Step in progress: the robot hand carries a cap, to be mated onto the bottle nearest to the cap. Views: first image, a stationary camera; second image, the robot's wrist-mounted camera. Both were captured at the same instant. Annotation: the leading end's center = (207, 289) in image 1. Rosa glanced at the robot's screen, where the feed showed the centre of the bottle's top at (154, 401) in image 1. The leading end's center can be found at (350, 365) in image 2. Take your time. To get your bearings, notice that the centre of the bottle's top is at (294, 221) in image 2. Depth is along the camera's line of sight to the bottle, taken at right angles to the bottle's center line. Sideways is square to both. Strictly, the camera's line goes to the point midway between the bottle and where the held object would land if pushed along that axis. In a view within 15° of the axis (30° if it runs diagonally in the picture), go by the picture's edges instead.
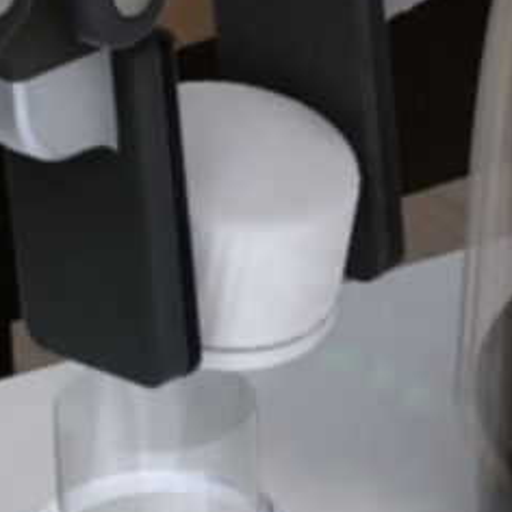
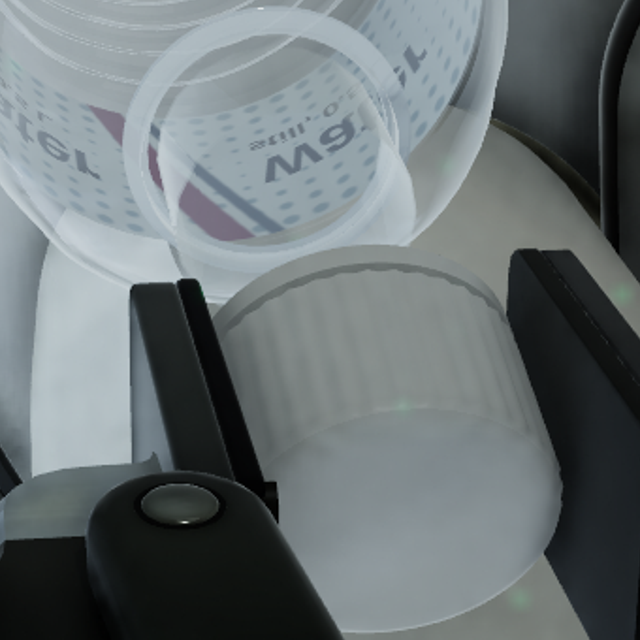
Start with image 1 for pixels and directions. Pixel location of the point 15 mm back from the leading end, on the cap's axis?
(229, 176)
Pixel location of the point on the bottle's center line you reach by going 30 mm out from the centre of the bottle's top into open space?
(146, 153)
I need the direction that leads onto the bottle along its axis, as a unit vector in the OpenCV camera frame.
[0.04, 0.87, 0.50]
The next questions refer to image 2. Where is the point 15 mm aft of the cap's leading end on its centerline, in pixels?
(387, 499)
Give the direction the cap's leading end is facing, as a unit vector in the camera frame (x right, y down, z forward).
[-0.05, -0.59, 0.80]
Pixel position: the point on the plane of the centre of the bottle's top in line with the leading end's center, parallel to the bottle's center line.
(319, 280)
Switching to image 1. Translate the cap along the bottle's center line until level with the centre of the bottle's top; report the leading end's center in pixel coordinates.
(210, 413)
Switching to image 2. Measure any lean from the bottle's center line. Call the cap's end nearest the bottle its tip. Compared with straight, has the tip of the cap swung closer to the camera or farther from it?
closer
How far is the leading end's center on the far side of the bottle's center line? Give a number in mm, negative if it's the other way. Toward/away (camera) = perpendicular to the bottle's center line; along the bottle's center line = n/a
+7
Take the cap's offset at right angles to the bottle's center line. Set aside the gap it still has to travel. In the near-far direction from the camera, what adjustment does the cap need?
Move it nearer the camera.
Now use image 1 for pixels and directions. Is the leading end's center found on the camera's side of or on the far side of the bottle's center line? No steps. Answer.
Camera's side
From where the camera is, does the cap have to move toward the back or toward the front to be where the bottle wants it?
back
